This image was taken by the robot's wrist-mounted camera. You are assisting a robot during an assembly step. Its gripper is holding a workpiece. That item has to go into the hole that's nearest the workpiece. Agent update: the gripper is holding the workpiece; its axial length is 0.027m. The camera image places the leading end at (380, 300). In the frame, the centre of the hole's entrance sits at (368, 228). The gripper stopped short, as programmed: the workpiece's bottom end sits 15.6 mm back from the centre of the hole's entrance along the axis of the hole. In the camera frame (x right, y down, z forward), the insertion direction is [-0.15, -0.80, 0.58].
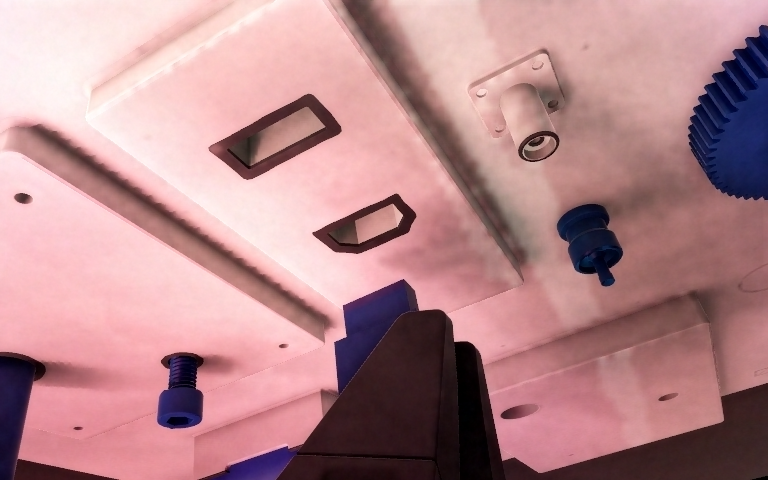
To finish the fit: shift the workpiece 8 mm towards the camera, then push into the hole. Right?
Not yet. Swing the workpiece's rear end 5° away from the camera, pivoting on its leading end. Then make that move, and slide it straight in.
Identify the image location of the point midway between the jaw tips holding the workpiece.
(434, 327)
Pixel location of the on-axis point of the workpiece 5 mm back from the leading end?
(383, 317)
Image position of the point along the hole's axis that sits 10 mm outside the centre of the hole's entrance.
(374, 262)
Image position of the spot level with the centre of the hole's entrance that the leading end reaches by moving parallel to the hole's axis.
(371, 248)
